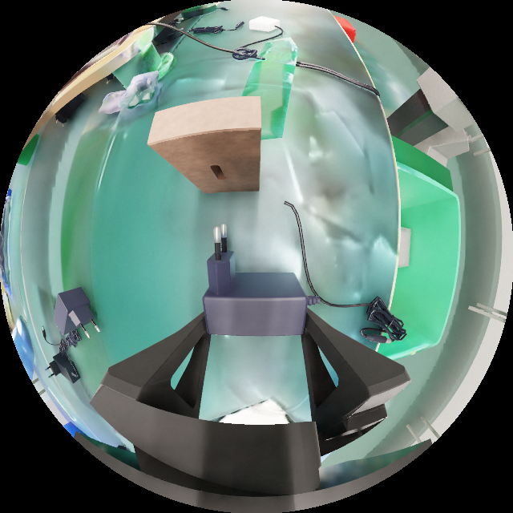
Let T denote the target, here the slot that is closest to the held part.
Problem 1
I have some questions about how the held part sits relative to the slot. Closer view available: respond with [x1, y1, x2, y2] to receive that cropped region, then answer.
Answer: [90, 110, 360, 380]
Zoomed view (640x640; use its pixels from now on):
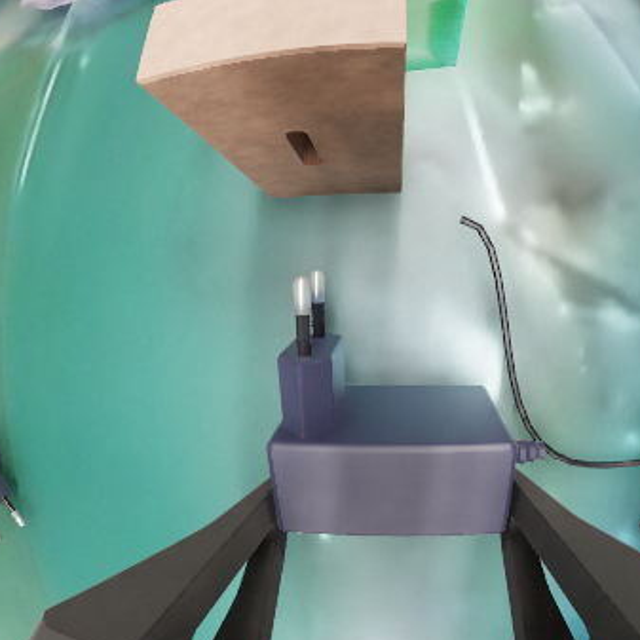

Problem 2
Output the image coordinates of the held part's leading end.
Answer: [309, 272]

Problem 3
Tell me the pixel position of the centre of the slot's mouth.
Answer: [305, 150]

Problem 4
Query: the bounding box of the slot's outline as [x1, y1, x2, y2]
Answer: [285, 131, 322, 165]

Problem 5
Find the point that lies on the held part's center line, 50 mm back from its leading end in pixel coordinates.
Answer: [319, 449]

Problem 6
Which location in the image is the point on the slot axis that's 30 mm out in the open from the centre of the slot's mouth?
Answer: [302, 265]

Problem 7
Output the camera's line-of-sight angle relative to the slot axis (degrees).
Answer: 68°

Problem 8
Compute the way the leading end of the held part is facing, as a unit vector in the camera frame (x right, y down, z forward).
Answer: [0.00, -0.97, -0.26]

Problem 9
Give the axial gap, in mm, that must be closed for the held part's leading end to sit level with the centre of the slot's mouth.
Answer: 31.4 mm

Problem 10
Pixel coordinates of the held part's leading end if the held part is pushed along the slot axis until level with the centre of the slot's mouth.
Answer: [311, 156]

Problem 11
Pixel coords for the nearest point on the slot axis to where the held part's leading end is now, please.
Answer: [302, 270]

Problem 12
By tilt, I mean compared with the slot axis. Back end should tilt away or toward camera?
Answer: toward

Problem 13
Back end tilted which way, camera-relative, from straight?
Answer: Away from the camera.

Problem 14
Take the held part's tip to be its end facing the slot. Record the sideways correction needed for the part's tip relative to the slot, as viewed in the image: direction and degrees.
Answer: Right, 2°

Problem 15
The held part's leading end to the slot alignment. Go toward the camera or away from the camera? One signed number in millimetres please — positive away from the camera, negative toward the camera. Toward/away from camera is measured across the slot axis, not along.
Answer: -4.5

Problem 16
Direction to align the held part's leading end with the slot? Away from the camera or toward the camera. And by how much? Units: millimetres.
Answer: Toward, 4.5 mm
